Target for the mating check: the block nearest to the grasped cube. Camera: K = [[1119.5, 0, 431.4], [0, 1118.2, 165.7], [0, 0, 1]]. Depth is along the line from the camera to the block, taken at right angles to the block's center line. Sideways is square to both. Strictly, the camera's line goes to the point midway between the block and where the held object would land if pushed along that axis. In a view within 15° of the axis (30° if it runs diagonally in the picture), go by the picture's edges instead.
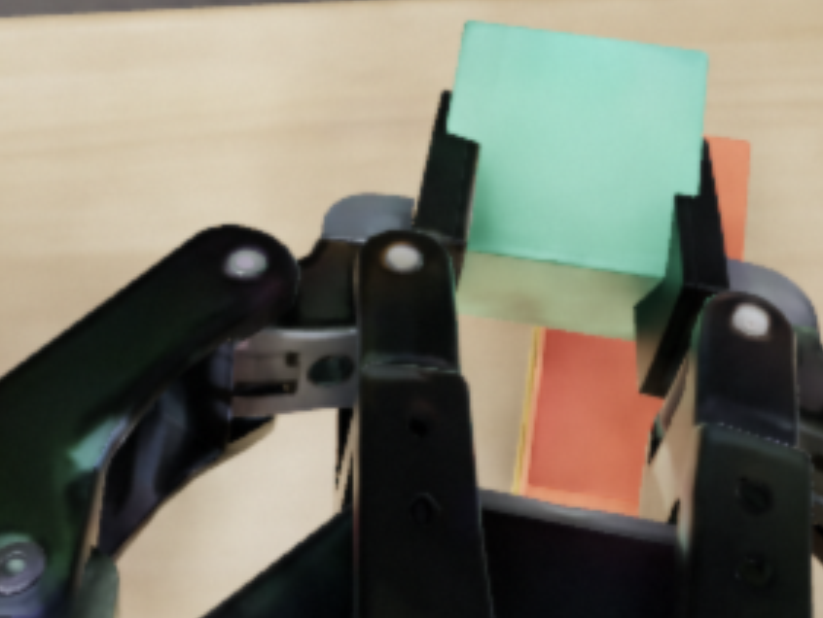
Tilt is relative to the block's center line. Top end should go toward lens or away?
away
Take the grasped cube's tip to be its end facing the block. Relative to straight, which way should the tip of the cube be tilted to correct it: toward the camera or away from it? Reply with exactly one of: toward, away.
toward
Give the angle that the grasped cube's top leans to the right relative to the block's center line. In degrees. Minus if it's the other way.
3
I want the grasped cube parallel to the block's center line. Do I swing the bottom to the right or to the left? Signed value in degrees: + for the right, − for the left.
3
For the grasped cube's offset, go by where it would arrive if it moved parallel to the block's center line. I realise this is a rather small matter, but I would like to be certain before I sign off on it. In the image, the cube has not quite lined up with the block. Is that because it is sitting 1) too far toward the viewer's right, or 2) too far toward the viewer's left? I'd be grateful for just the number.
2
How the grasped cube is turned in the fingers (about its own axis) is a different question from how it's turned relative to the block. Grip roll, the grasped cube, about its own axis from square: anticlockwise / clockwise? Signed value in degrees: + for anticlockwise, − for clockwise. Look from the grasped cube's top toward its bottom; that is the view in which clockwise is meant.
1
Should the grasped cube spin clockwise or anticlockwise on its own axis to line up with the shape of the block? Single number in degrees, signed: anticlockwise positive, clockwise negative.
-1
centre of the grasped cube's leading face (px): (544, 227)
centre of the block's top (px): (646, 300)
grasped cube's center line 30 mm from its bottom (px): (565, 166)
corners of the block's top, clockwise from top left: (575, 114), (752, 140), (730, 519), (525, 484)
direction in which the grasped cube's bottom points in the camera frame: [-0.01, 0.36, 0.93]
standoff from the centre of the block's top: 26.7 mm
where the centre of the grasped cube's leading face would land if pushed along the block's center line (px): (534, 279)
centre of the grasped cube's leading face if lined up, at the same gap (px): (670, 251)
